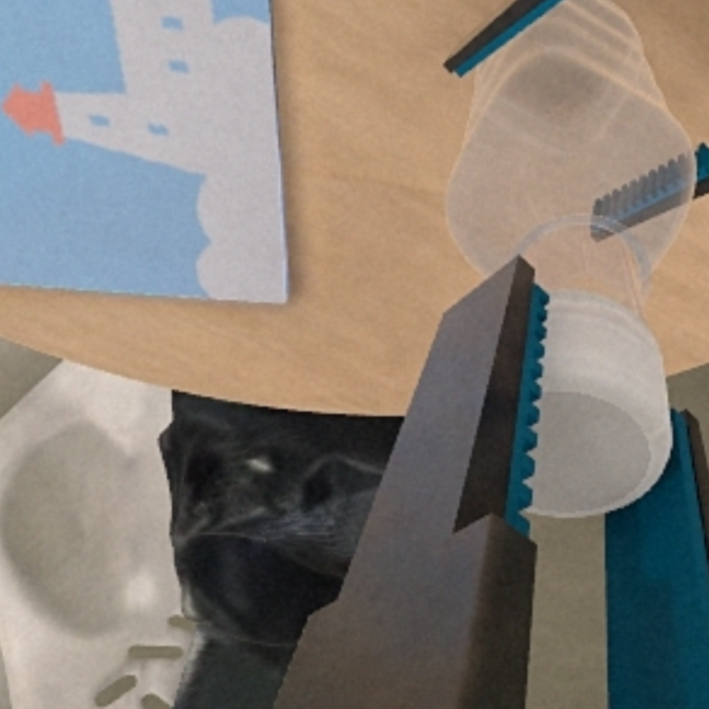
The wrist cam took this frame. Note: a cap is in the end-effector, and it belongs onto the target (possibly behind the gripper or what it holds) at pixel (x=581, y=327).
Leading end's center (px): [565, 358]
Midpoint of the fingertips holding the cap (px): [576, 372]
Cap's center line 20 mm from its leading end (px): [561, 446]
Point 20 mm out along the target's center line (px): [587, 396]
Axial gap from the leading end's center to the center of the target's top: 18 mm
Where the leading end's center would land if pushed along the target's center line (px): [561, 298]
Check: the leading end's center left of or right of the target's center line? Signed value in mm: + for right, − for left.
-3
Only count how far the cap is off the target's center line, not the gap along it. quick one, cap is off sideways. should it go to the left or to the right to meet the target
to the right
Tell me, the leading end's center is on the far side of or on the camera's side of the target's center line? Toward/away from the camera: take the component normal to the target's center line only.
Camera's side
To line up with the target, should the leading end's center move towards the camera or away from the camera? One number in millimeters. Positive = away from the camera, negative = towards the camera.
+8
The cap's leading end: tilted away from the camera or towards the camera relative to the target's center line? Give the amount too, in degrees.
0°
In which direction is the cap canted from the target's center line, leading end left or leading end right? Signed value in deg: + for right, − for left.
+4
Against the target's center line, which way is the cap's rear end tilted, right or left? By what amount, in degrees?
Left, 4°
